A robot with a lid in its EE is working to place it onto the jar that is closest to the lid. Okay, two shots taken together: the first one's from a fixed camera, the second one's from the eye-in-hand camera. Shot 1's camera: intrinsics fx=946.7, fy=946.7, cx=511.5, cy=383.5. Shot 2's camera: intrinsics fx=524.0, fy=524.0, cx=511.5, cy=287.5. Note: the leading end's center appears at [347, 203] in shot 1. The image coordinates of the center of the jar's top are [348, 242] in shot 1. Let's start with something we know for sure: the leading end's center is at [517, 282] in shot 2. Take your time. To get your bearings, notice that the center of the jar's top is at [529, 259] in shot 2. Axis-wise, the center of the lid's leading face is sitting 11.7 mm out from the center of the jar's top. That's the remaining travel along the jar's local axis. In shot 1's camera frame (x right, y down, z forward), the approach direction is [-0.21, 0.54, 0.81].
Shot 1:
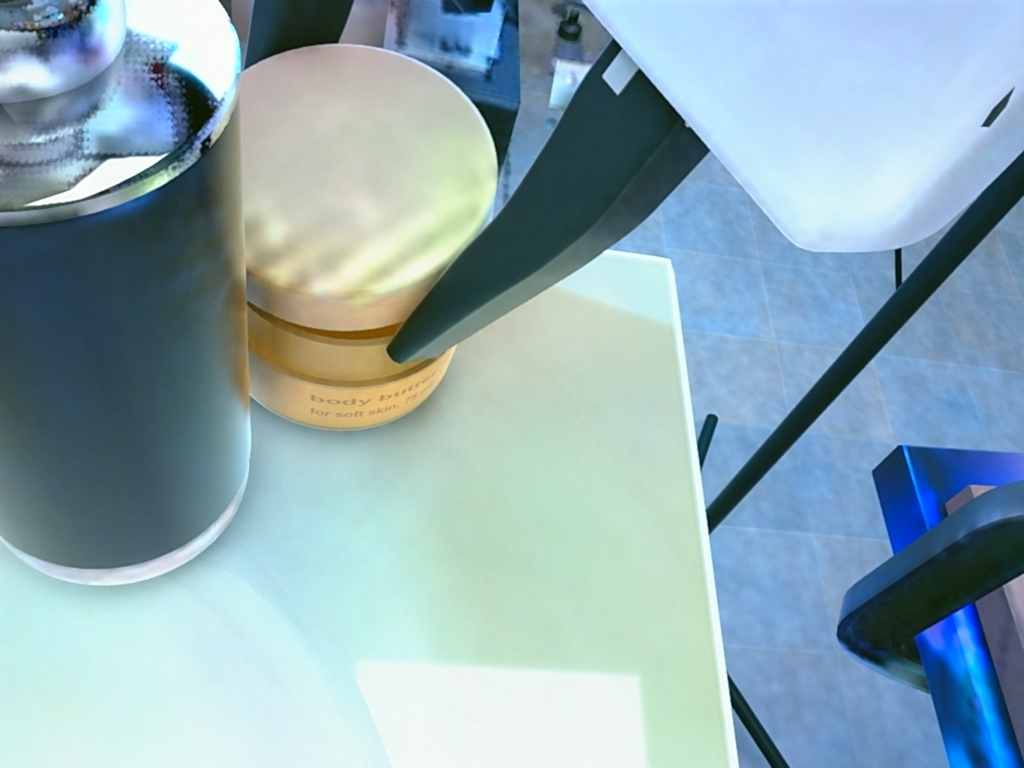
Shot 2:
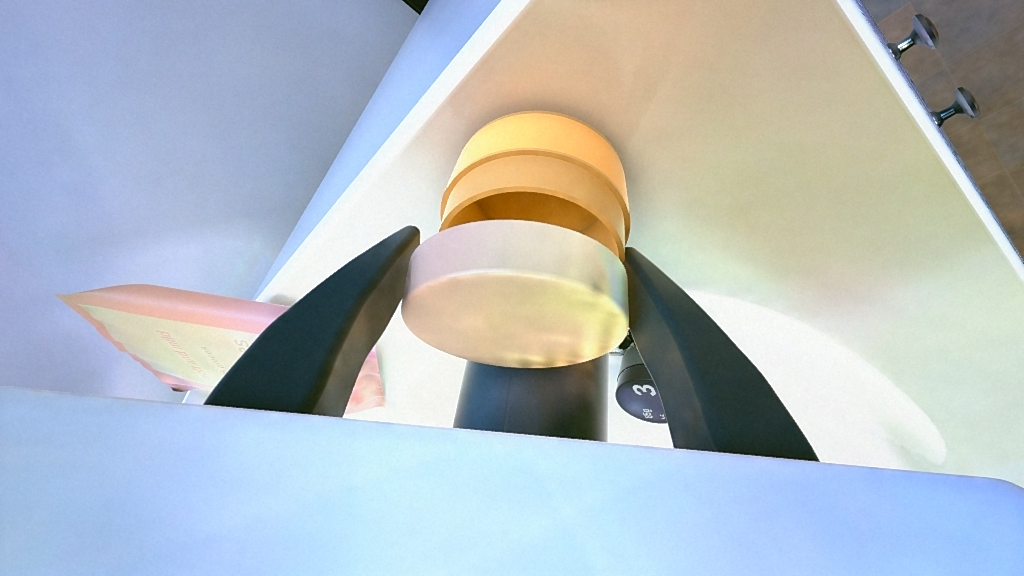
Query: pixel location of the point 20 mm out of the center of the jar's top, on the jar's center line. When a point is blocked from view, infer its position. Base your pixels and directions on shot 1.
[354, 187]

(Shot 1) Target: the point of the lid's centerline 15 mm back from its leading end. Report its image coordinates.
[344, 165]

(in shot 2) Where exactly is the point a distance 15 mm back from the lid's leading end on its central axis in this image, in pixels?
[514, 323]

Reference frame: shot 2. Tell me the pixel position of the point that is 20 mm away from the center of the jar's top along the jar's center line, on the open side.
[522, 304]

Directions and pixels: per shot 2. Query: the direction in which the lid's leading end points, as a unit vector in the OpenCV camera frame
[0.07, -0.88, 0.47]

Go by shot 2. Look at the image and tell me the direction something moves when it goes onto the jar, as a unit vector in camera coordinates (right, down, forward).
[0.12, -0.78, 0.62]

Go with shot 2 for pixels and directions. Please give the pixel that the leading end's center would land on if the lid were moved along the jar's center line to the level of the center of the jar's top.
[521, 256]

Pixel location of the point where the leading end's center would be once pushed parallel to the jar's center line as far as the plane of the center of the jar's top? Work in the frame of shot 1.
[344, 234]

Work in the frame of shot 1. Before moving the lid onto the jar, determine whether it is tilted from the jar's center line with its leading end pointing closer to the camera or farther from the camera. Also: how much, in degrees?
Farther, 9°

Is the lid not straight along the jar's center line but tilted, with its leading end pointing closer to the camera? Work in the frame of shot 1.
No

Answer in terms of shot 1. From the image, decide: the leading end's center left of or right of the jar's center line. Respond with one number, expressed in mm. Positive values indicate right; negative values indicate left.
-1.2

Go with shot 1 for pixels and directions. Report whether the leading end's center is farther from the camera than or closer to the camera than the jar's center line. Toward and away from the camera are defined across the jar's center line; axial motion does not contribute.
Farther

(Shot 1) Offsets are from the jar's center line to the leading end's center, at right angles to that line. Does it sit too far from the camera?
Yes.
